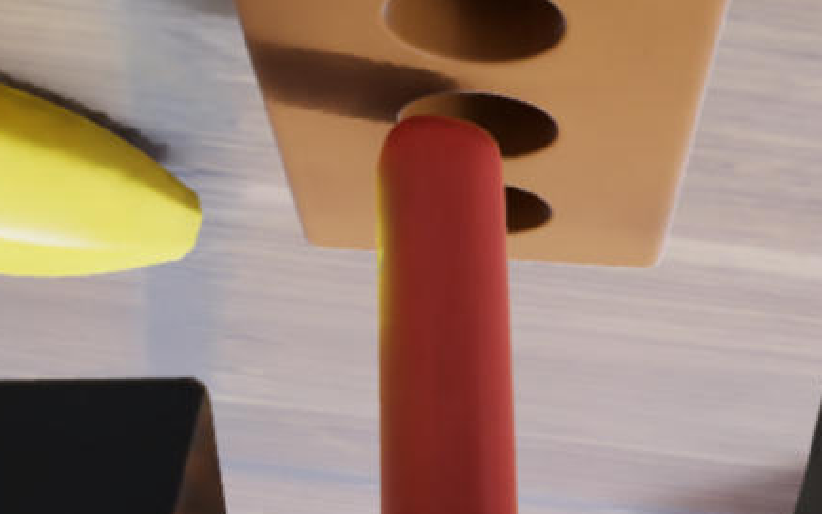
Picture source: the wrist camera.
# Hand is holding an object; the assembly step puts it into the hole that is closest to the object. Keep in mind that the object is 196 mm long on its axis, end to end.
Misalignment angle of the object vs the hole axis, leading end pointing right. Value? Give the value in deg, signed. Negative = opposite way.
-1
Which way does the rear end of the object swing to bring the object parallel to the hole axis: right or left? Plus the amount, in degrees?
1° left
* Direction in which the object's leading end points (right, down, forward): [0.06, -0.75, 0.66]
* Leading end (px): (438, 132)
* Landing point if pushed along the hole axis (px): (440, 100)
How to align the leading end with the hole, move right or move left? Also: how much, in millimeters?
4.7 mm right
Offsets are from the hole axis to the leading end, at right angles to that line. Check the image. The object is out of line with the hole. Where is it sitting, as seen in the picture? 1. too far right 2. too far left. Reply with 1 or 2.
2
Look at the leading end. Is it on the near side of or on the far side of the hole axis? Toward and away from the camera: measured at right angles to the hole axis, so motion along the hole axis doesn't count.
Near side
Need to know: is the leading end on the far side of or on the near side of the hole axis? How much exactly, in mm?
6.9 mm to the near side
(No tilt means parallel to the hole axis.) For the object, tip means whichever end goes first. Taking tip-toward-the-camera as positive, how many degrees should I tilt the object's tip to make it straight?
10 degrees
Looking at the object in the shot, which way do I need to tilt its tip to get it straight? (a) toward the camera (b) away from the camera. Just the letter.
a
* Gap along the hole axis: 4.2 mm
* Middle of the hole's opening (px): (476, 127)
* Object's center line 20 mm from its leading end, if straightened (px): (425, 293)
